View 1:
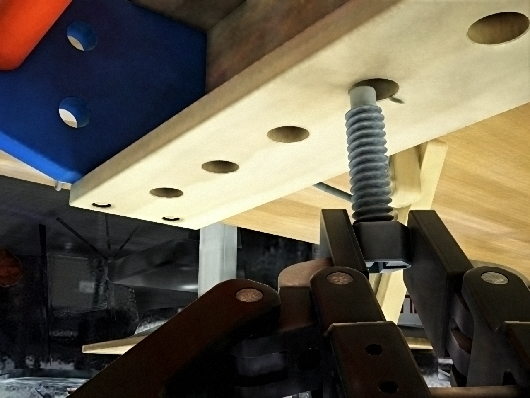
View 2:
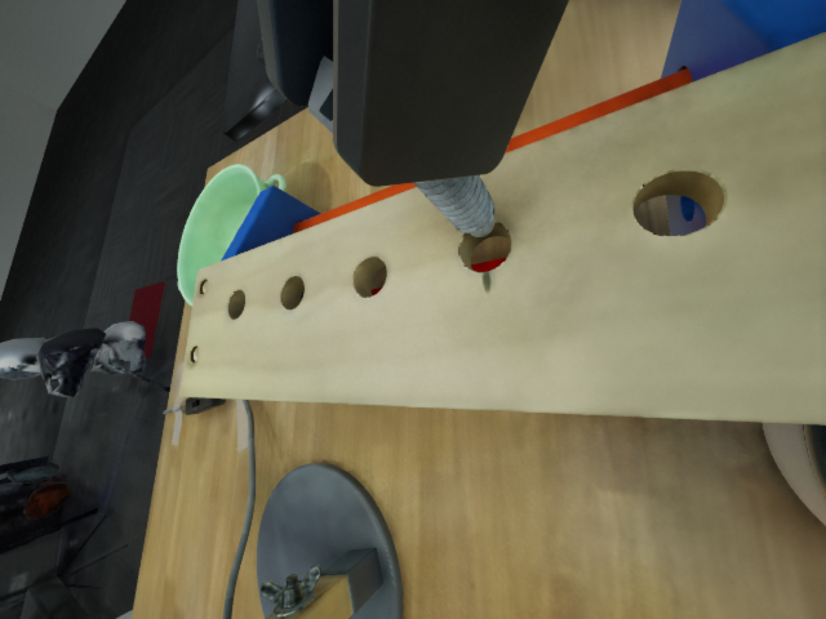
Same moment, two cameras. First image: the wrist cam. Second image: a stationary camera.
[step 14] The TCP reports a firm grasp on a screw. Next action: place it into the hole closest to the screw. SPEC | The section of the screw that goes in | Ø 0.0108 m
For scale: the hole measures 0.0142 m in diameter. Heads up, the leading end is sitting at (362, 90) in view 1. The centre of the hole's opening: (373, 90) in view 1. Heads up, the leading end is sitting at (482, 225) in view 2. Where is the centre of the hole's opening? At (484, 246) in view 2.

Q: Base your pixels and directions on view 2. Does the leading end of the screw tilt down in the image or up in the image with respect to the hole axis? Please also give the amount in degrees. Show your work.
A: Leading end at (482, 225)
20 mm back along its center line: (455, 188)
If it were straight, that would be at (454, 186)
The difference has a component of 2.6 px down in the image
At about 4.16 px/mm, that's 2.6 / 4.16 = 0.6 mm
Its back end leans asin(0.6 / 20) = 2° that way, so its leading end points up in the image
Answer: Up, 2 degrees

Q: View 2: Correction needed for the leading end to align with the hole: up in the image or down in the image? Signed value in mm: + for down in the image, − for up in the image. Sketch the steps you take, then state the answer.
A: Leading end at (482, 225), hole at (484, 246)
Gap along the axis ≈ 1.9 mm
Pushed straight in, it lands at (484, 228)
Its miss has a component of 18.3 px up in the image
Scale that way ≈ 3.35 px/mm
Offset = 18.3 / 3.35 = 5.5 mm
Answer: +5.5

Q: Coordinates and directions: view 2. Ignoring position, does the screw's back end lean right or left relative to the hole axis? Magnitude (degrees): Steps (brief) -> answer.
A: Leading end at (482, 225)
20 mm back along its center line: (455, 188)
If it were straight, that would be at (454, 186)
The difference has a component of 0.6 px right
At about 4.58 px/mm, that's 0.6 / 4.58 = 0.1 mm
Its back end leans asin(0.1 / 20) = 0° that way
Answer: 0 degrees
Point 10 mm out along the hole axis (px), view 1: (375, 122)
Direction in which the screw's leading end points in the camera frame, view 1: [-0.03, -0.95, 0.30]
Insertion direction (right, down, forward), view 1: [0.00, -0.95, 0.31]
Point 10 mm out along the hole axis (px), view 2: (472, 232)
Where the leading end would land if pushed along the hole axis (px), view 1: (361, 84)

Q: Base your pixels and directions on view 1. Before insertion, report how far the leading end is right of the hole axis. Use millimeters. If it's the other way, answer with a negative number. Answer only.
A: -3.3

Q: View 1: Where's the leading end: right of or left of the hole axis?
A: Left

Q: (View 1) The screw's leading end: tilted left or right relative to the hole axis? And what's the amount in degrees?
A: Left, 1 degree

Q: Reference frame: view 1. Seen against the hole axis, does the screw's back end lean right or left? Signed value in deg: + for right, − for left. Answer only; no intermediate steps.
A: +1
